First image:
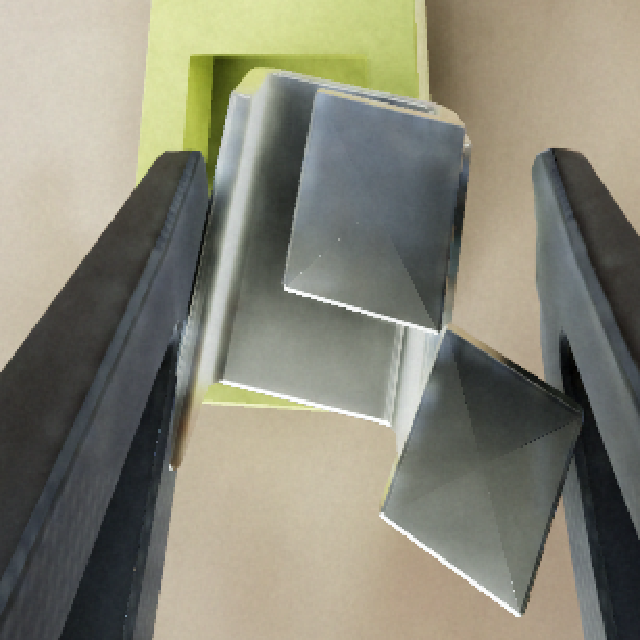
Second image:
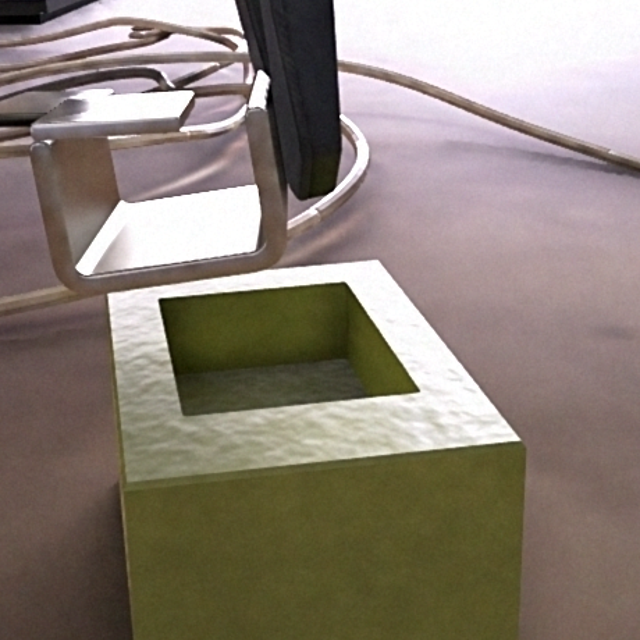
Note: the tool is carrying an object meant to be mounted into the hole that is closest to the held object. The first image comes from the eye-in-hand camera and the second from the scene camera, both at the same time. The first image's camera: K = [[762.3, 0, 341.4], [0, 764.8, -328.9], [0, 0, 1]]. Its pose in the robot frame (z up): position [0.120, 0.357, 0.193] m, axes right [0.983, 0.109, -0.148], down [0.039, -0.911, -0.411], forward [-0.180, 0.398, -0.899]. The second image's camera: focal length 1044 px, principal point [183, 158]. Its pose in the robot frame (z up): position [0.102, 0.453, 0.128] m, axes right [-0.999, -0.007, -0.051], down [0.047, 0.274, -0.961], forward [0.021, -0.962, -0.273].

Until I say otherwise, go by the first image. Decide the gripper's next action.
Swing the object's rear end 6.6° left and 5.8° up in the image, pivoting on its leading end. Roll it 11.4° counterclockwise, as seen from its rear end. Move the object 10 mm left and 2 mm up in the image. Then push it straight in.

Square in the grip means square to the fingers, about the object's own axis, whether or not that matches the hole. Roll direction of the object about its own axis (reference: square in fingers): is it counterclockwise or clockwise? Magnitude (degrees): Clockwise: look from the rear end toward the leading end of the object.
10.0° clockwise

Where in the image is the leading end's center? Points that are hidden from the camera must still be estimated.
[330, 230]

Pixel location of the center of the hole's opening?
[273, 187]

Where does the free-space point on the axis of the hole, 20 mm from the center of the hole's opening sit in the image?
[233, 221]

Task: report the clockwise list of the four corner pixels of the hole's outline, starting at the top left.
[189, 54], [367, 54], [372, 343], [170, 333]

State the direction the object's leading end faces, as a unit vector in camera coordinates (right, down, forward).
[0.03, 0.32, 0.95]

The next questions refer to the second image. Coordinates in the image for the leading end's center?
[188, 244]

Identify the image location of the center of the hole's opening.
[275, 340]

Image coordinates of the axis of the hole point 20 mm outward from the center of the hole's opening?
[270, 189]

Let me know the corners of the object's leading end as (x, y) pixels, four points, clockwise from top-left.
[114, 224], [285, 198], [284, 270], [66, 300]

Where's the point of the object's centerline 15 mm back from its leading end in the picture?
[166, 125]

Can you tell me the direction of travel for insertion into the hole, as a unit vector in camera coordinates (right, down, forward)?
[0.05, 0.96, 0.27]

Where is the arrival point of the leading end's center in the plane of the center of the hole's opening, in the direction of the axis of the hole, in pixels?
[193, 340]

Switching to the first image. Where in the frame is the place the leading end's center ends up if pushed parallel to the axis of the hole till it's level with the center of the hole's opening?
[345, 206]
